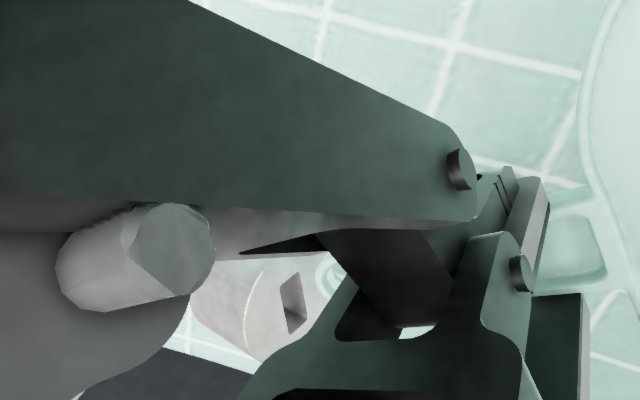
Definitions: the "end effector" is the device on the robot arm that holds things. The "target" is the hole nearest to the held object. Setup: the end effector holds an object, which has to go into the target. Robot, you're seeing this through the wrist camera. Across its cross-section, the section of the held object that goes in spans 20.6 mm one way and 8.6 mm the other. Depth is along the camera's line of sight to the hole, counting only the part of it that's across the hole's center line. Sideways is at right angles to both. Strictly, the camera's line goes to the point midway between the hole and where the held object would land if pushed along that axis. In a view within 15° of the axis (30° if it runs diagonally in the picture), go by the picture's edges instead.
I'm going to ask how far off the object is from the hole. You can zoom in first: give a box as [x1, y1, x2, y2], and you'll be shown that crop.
[160, 140, 420, 400]
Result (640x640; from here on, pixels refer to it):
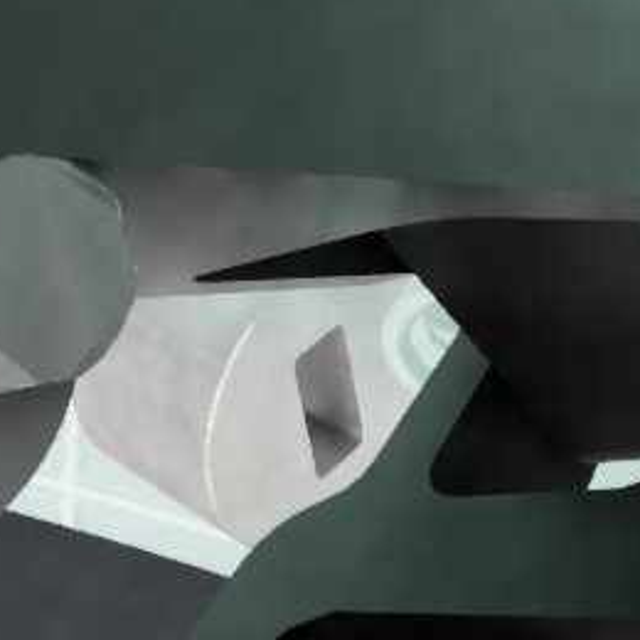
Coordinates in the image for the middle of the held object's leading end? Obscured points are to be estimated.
(399, 347)
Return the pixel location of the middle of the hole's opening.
(330, 402)
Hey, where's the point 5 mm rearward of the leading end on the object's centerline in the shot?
(428, 342)
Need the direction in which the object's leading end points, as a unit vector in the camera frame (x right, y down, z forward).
[-0.75, 0.24, 0.61]
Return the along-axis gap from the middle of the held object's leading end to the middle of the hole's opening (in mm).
12 mm
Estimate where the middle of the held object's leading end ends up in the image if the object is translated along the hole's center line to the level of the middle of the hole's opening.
(333, 319)
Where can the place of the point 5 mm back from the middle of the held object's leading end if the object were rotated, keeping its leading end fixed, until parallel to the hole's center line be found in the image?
(428, 360)
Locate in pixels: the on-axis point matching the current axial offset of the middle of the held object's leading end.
(394, 434)
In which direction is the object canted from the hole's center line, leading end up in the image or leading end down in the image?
down
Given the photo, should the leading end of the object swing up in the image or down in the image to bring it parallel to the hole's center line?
up
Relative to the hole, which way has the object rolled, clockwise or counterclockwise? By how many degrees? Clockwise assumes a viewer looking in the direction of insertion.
0 degrees
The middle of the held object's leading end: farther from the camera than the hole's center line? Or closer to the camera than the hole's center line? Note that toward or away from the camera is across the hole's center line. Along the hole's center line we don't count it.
closer
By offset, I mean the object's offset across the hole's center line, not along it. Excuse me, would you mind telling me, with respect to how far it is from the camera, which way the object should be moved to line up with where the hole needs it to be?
Farther from the camera
